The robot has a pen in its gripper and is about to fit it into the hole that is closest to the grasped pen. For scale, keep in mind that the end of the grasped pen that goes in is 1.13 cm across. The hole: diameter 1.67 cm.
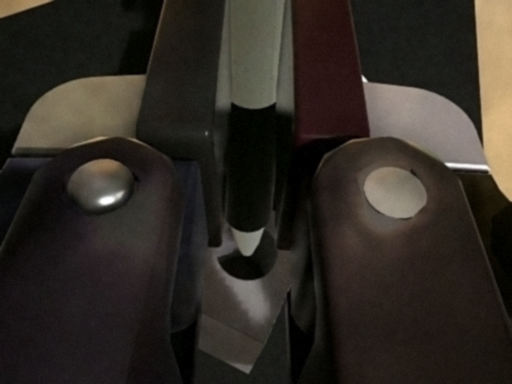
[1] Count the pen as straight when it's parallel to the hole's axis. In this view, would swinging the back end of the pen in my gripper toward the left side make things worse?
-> Yes

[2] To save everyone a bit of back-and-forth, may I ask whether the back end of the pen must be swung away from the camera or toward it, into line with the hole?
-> Toward

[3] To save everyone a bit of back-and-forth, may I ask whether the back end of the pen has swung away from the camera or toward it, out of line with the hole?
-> Away

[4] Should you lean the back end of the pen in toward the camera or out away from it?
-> toward
